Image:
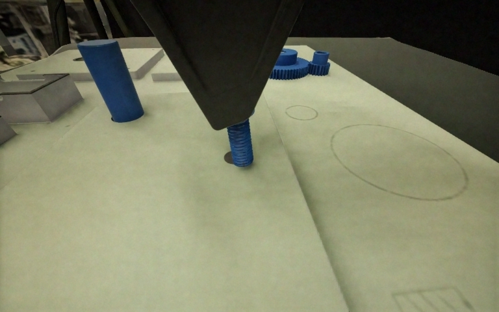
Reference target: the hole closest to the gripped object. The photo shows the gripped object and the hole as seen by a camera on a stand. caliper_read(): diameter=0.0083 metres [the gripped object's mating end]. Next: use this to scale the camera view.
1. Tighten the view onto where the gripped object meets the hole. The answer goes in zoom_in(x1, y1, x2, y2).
zoom_in(200, 100, 300, 200)
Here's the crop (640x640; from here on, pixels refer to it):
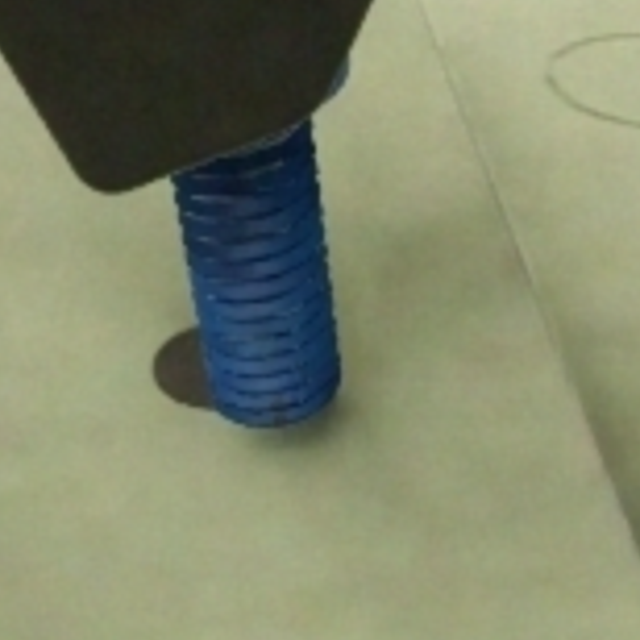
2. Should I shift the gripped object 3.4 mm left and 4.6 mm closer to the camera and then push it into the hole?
Not yet. That move goes the wrong way. Swing the gripped object's top 5.8 degrees right and 4.5 degrees closer to the camera, pivoting on its lower end. Shift the gripped object 3.4 mm left and 4.6 mm farther from the camera. Then push it straight in.
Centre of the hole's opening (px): (221, 362)
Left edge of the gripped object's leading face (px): (210, 397)
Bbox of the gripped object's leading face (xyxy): [210, 350, 343, 430]
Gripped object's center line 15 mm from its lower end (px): (243, 174)
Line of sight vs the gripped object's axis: 53.8 degrees
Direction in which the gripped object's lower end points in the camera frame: [0.11, 0.81, 0.57]
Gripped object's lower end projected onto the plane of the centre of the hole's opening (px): (277, 406)
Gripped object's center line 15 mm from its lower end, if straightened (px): (271, 182)
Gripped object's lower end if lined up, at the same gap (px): (220, 344)
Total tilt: 7.3 degrees
